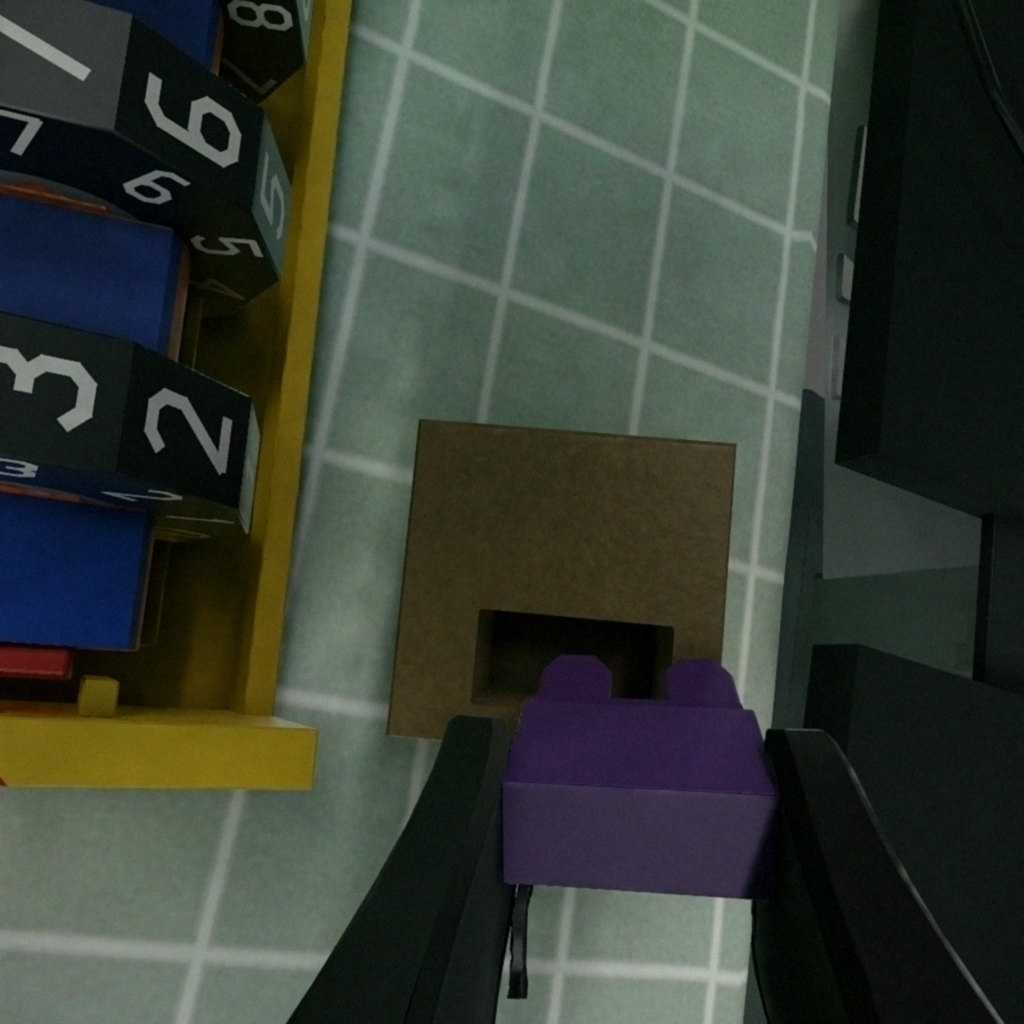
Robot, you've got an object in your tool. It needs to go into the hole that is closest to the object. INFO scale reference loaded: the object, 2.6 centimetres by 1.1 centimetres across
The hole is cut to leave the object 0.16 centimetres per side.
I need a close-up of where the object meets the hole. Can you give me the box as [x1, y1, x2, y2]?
[430, 460, 940, 970]
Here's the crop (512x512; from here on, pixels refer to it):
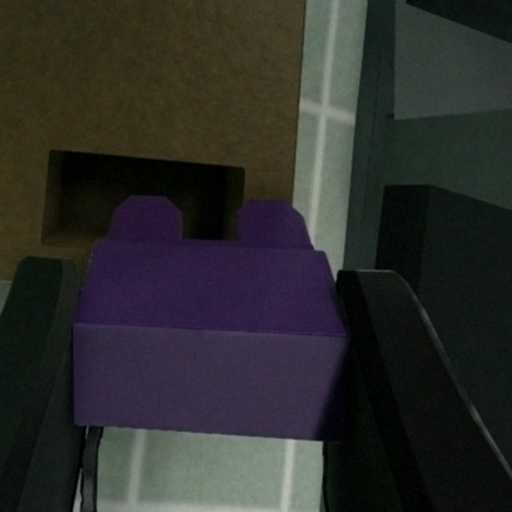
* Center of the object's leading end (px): (207, 209)
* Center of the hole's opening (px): (142, 206)
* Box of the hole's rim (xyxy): [40, 149, 245, 264]
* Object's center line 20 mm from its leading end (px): (207, 265)
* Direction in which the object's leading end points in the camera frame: [0.13, -0.18, 0.98]

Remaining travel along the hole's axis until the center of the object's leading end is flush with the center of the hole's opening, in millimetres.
Hard to tell when looking along the axis: about 1 to 15 mm. A look from the side would help.
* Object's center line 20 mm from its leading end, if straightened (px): (219, 219)
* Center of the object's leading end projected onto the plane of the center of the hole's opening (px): (205, 207)

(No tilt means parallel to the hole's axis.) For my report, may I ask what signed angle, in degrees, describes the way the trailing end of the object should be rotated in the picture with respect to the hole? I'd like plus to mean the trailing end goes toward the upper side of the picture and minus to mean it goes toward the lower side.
+16°

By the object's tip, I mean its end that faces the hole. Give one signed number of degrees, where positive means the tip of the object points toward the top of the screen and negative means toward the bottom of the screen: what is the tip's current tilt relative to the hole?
16

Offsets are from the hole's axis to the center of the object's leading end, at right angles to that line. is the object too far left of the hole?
no

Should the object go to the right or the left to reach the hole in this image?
The left

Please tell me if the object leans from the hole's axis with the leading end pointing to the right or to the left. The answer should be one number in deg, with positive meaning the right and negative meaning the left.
4

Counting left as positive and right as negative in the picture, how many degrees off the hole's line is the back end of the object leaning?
4°

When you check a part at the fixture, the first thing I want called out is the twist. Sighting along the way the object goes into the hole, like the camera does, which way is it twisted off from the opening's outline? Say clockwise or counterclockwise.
counterclockwise

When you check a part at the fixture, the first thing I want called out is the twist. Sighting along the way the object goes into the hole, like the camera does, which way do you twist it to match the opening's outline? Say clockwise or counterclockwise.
clockwise
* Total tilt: 17°
